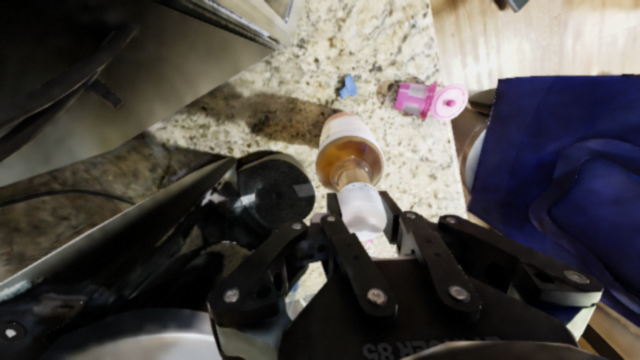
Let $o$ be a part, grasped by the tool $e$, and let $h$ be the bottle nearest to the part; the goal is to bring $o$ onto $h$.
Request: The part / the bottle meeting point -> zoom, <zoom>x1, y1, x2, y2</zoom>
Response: <zoom>320, 130, 420, 230</zoom>
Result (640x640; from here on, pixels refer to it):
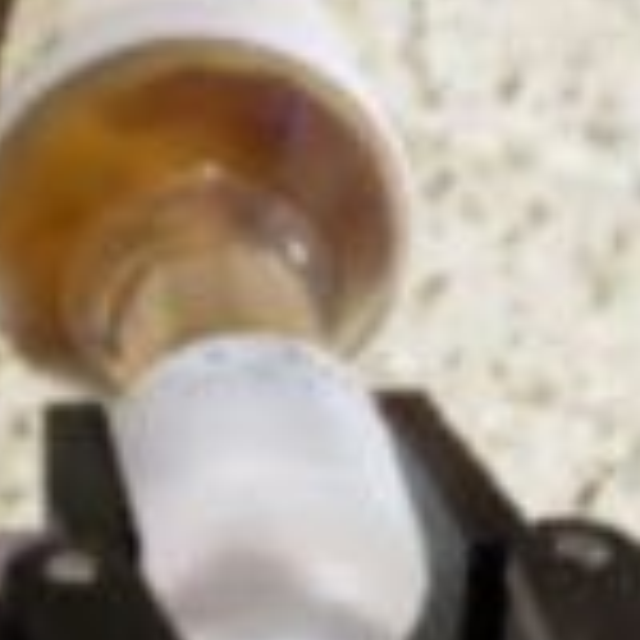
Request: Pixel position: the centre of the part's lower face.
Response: (243, 452)
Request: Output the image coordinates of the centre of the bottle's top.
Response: (235, 418)
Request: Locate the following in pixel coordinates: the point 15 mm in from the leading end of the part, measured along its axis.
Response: (259, 536)
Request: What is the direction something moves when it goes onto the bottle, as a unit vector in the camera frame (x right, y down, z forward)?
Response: [0.05, -0.42, 0.91]
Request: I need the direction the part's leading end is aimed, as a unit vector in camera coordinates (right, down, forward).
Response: [0.03, -0.49, 0.87]
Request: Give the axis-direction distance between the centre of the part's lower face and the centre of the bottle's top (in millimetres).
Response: 7.4
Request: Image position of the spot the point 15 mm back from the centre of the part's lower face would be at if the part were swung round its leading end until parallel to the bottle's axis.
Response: (257, 526)
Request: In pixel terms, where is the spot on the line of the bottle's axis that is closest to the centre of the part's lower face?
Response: (241, 450)
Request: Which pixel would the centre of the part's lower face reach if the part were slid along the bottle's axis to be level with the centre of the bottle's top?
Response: (236, 420)
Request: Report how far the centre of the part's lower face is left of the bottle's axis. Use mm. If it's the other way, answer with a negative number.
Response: -0.2
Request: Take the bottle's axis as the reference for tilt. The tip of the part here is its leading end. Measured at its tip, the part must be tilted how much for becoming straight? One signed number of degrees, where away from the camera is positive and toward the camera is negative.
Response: +5°
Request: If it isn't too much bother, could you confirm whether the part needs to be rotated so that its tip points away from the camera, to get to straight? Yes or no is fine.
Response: Yes
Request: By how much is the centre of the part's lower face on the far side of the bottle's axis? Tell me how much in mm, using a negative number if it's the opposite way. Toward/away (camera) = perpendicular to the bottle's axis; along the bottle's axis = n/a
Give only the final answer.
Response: 0.4
